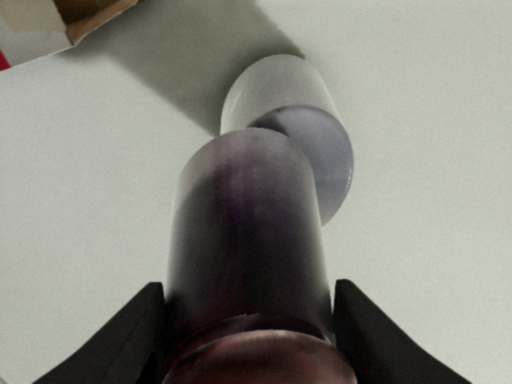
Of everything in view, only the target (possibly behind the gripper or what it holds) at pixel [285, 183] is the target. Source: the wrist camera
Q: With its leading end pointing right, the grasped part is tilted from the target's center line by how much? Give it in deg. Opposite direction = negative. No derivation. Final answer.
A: 1
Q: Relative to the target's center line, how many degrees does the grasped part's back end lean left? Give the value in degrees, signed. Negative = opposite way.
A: 1
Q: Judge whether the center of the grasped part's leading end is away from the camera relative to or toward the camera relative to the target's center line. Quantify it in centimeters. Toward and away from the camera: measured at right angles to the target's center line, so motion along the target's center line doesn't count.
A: away, 0.17 cm
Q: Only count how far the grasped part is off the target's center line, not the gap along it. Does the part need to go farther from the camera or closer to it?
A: Closer to the camera, by 1.7 mm.
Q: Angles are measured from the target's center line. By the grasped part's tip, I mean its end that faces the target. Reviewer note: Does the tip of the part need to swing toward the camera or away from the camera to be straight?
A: The tip needs to swing 5° away from the camera.
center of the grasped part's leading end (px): (242, 201)
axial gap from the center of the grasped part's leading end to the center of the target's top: 0.41 cm
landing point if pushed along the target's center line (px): (242, 193)
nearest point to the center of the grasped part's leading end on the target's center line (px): (287, 191)
